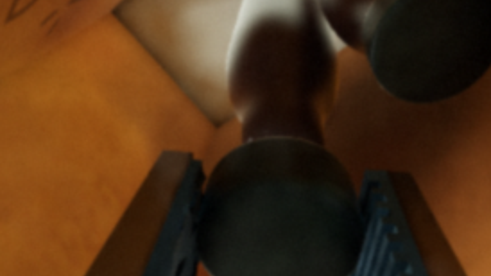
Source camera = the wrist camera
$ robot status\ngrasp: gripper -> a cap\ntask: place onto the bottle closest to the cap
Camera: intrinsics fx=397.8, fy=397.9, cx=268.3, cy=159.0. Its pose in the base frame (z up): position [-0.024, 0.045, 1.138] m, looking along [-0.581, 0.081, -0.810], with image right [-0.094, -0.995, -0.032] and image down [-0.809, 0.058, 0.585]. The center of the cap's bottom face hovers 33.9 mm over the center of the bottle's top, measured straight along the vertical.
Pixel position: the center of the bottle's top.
(282,158)
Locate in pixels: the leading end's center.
(279,198)
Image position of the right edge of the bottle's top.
(317,158)
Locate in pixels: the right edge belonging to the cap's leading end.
(353,198)
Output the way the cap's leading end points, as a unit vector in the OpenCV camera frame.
[0.01, -0.57, 0.82]
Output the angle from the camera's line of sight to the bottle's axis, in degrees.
36°
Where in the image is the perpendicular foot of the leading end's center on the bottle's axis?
(281,242)
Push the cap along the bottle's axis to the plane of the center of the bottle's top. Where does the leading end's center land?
(280,118)
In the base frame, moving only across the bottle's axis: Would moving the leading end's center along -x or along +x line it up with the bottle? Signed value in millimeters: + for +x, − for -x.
-13.9
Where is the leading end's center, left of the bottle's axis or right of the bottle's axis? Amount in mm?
Left, 0.6 mm
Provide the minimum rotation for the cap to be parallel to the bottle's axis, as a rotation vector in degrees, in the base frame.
[-1, -1, 0]
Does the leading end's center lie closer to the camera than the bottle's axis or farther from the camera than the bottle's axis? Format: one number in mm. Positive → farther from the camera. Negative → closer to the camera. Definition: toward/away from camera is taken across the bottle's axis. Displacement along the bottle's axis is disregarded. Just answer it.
-13.9
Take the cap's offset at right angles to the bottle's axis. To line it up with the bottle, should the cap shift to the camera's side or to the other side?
the other side
